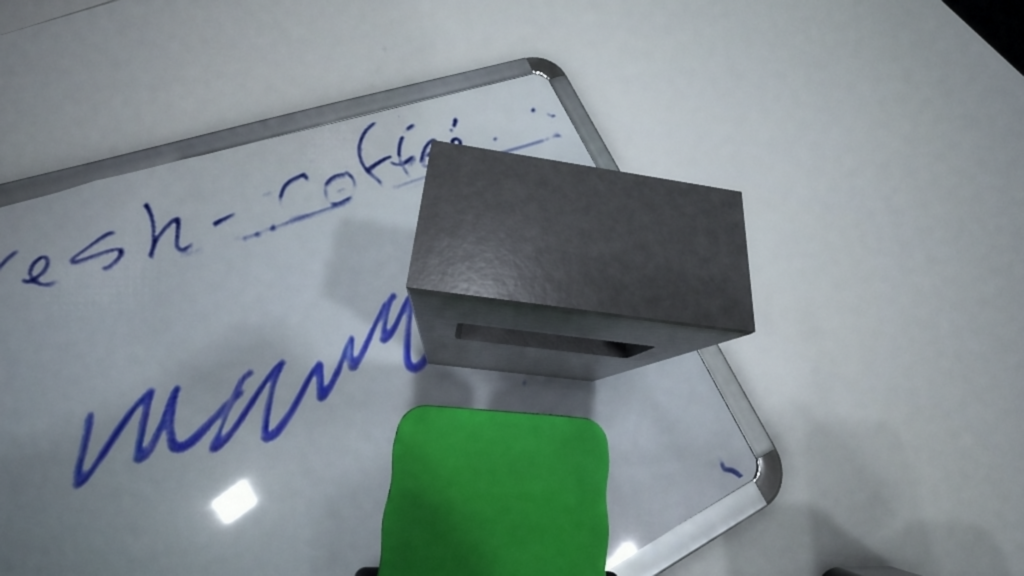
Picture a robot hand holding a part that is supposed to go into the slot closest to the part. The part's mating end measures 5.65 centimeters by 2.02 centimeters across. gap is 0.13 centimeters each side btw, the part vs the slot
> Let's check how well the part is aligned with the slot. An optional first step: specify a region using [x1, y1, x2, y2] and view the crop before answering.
[250, 46, 780, 576]
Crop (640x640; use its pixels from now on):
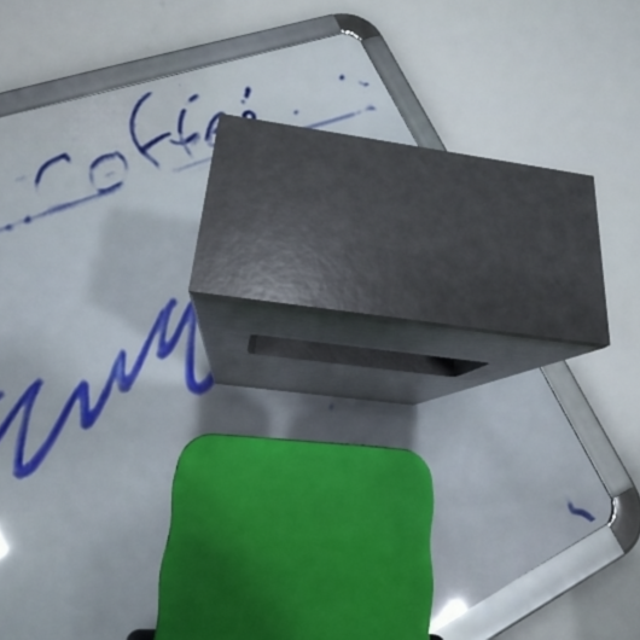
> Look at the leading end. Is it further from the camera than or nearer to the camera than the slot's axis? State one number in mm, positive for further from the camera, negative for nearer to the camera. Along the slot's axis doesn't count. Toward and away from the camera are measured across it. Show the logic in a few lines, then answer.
Leading end at (306, 439), slot at (363, 357)
Gap along the axis ≈ 21.6 mm
Pushed straight in, it lands at (314, 349)
Its miss has a component of 4.5 px nearer to the camera
Scale that way ≈ 0.83 px/mm
Offset = 4.5 / 0.83 = 5.4 mm
Answer: -5.4
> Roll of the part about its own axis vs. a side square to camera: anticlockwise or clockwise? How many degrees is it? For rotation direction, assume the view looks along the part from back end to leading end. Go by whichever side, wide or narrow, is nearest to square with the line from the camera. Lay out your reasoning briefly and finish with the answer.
Across its leading end, its midline runs from (199, 431) to (407, 447)
Square to the camera, that would run from (201, 432) to (411, 446)
So it's rolled about 7° clockwise
Answer: 7° clockwise
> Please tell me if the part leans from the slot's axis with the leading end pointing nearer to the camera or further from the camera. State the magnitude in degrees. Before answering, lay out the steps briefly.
If it were straight, the part would be seen about 87° from end-on
It's seen about 88° from end-on
Its back end leans 88 - 87 = 1° further from the camera, so its leading end points nearer to the camera
Answer: 1° nearer
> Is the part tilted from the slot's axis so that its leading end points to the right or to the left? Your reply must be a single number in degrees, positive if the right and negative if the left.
-1
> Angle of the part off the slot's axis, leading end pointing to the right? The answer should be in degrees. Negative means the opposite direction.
-1
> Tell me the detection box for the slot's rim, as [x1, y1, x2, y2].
[247, 333, 493, 377]
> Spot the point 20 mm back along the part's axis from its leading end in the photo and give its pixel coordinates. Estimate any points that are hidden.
(299, 533)
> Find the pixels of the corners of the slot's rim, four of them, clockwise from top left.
(249, 333), (493, 363), (455, 377), (247, 353)
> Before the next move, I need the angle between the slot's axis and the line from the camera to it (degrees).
78
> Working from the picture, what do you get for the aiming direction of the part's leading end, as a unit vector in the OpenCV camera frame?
[0.07, -0.95, 0.31]
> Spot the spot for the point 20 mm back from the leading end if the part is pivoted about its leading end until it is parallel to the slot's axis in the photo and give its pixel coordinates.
(297, 533)
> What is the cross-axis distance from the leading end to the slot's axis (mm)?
13.5
